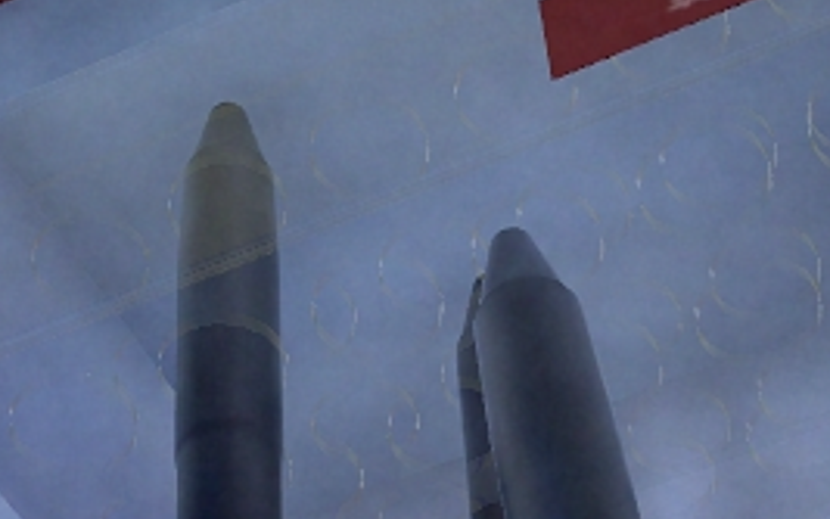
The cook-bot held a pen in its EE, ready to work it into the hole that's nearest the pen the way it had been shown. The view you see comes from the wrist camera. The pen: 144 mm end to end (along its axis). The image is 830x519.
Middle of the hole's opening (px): [538, 251]
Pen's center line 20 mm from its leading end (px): [539, 369]
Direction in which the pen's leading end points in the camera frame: [-0.15, -0.70, 0.70]
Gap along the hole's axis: 4 mm
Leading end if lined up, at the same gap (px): [541, 273]
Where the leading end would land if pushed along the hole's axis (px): [507, 215]
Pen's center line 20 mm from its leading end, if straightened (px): [526, 371]

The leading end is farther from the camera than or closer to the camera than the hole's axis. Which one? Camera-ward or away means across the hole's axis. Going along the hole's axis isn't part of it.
Closer

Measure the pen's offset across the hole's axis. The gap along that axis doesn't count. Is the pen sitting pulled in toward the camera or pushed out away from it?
Pulled in toward the camera, 5 mm.

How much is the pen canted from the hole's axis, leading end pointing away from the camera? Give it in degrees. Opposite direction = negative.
0

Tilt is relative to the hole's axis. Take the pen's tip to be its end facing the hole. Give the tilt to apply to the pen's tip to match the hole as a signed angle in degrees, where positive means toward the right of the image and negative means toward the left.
+3°
